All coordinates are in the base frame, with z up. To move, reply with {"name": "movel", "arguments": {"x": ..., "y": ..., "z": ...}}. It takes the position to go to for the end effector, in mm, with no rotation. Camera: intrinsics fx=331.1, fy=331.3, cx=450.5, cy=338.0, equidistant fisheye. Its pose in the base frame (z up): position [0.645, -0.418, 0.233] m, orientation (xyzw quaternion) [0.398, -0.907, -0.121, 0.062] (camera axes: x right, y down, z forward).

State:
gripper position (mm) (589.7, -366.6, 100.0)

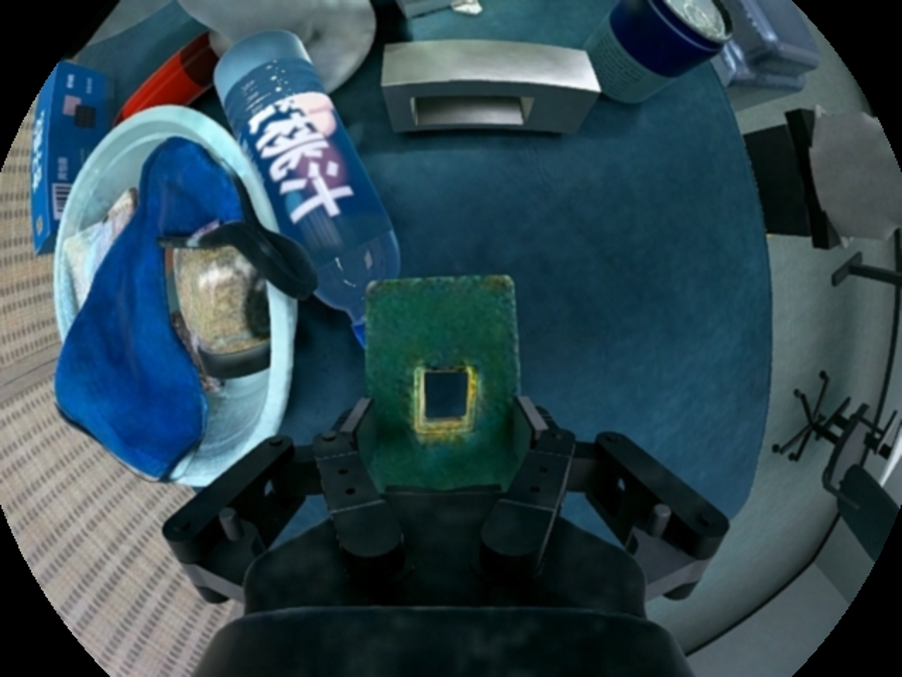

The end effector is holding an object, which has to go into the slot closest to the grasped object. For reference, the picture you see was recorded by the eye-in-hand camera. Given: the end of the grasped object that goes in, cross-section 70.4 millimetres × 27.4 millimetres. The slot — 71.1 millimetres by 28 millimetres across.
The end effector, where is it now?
(589.7, -366.6, 100.0)
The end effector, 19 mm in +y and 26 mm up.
{"name": "movel", "arguments": {"x": 589.7, "y": -347.6, "z": 126.0}}
